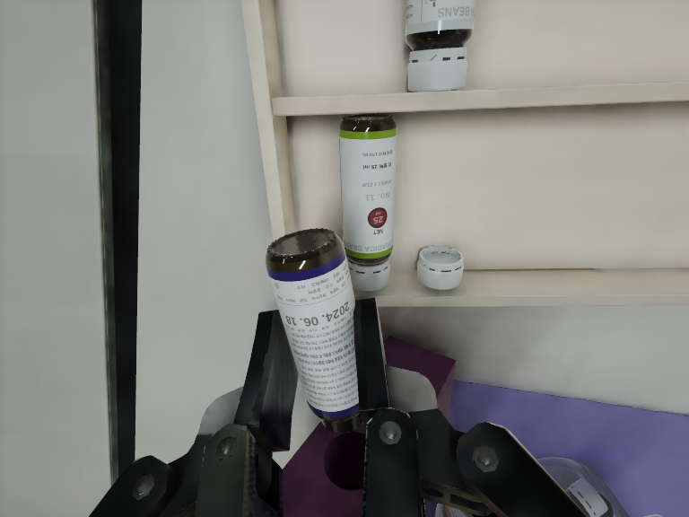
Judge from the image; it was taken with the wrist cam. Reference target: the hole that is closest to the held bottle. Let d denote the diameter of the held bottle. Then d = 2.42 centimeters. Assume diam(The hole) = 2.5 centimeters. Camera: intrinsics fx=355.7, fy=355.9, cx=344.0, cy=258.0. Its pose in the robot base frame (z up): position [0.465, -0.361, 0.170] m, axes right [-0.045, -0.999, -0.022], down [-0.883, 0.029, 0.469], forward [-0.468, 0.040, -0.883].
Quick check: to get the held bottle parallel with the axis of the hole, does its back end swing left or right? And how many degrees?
right, 8 degrees
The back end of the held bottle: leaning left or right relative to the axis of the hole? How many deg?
left, 8 degrees
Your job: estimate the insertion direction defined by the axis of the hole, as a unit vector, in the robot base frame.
[-1.00, 0.00, 0.00]
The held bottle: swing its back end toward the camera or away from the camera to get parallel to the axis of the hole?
toward
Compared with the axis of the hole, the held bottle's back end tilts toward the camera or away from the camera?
away
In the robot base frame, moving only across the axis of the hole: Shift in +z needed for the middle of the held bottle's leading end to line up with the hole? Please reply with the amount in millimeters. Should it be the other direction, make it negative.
-1
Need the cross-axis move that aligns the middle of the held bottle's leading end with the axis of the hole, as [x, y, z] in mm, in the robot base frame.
[0.0, -2.2, -1.2]
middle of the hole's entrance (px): [352, 458]
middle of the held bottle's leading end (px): [344, 411]
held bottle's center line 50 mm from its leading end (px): [316, 298]
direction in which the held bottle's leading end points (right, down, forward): [0.18, 0.89, 0.41]
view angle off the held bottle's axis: 43 degrees
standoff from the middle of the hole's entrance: 30 mm
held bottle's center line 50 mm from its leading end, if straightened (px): [338, 301]
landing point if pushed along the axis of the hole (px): [347, 461]
